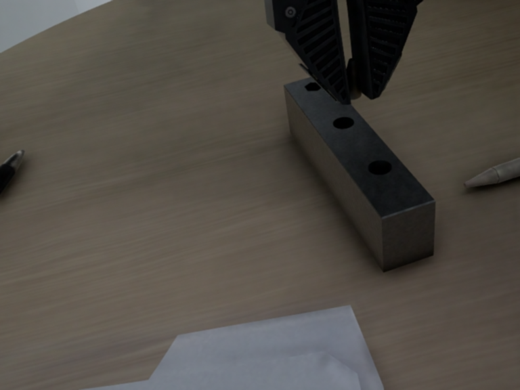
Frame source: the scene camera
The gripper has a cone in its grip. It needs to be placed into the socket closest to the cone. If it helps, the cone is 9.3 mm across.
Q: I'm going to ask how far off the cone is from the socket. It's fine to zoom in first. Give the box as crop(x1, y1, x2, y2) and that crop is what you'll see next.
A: crop(290, 30, 410, 150)
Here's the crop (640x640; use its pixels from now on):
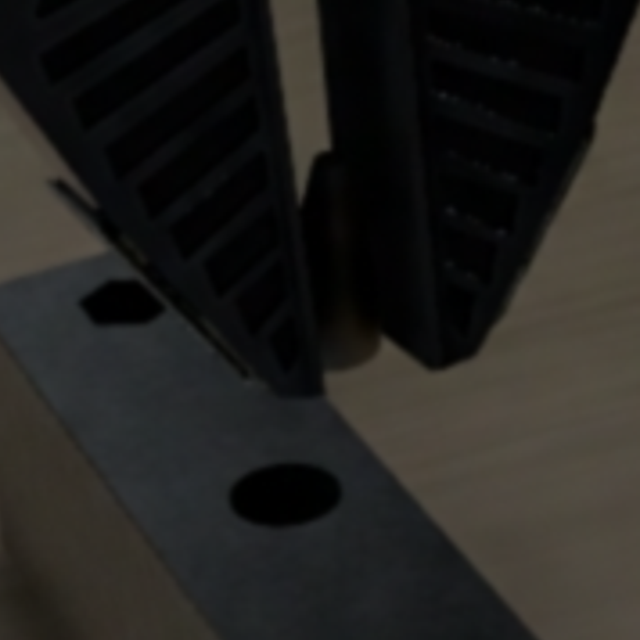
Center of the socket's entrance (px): (285, 494)
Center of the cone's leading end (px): (331, 342)
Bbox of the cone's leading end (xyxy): [281, 314, 381, 372]
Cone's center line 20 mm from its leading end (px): (327, 158)
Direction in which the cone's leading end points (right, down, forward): [0.12, 0.71, 0.69]
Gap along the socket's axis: 15.4 mm
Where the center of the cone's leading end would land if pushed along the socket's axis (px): (340, 480)
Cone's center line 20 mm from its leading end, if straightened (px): (319, 150)
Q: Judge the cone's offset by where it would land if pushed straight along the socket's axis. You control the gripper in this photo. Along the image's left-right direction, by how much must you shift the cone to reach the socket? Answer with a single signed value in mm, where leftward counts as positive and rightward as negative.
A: +5.4 mm
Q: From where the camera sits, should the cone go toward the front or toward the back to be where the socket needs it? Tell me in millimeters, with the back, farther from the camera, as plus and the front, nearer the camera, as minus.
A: -1.6 mm
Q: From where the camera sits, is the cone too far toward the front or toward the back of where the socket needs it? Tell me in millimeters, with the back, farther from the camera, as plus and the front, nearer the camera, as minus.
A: +1.6 mm
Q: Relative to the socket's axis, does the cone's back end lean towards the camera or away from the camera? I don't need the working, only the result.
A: Towards
